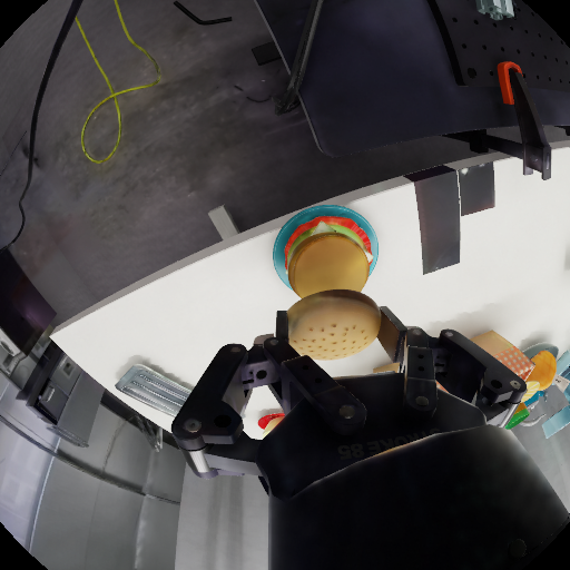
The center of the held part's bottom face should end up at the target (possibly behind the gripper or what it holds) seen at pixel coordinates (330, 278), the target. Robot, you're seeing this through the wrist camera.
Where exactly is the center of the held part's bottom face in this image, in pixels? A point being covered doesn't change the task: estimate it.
(331, 321)
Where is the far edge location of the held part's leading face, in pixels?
(336, 344)
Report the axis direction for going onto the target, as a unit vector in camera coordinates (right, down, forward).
[0.00, -0.59, 0.81]
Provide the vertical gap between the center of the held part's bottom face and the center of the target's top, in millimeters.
39.6 mm
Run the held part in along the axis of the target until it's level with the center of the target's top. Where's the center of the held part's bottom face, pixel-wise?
(324, 286)
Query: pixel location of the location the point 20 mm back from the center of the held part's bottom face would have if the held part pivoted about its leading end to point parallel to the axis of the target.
(335, 343)
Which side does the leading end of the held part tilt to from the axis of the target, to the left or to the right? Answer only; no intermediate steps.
right
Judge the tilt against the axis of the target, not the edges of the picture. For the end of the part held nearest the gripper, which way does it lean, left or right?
left
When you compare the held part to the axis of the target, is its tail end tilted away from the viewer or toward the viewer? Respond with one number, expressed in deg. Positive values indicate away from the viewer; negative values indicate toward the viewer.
10
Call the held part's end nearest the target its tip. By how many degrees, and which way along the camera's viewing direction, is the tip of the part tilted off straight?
10° toward the camera
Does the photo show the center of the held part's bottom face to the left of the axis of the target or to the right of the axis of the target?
left
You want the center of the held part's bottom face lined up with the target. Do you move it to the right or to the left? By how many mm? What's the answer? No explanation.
right, 6.3 mm
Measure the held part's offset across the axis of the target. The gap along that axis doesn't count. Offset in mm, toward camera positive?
-7.2 mm
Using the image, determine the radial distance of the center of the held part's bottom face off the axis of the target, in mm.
9.6 mm
